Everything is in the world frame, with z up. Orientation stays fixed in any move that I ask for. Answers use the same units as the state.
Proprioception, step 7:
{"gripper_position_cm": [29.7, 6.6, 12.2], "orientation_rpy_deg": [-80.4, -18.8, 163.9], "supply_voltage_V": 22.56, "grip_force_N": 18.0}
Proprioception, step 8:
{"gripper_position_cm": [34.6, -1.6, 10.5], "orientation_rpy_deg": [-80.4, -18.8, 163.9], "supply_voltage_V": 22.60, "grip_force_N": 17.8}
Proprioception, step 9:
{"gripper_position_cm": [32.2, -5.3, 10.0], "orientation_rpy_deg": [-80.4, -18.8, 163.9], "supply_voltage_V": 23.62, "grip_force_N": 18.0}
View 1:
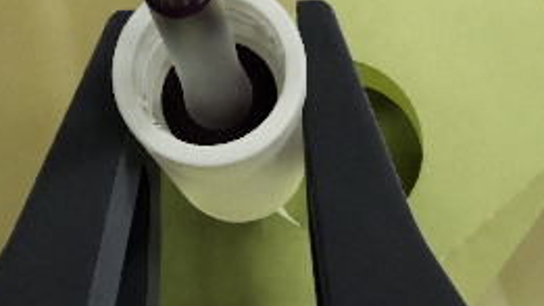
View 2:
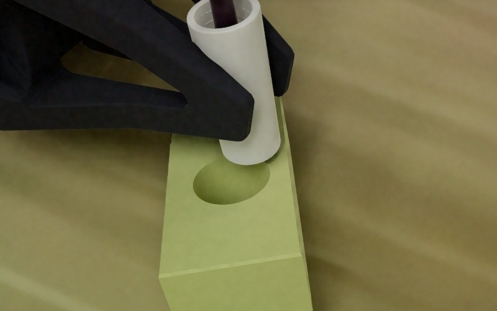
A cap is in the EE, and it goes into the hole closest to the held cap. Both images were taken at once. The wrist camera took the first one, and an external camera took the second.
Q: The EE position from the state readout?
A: [32.2, -5.3, 10.0]

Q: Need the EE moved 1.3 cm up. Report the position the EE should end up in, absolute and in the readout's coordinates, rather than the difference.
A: [32.2, -5.3, 11.3]
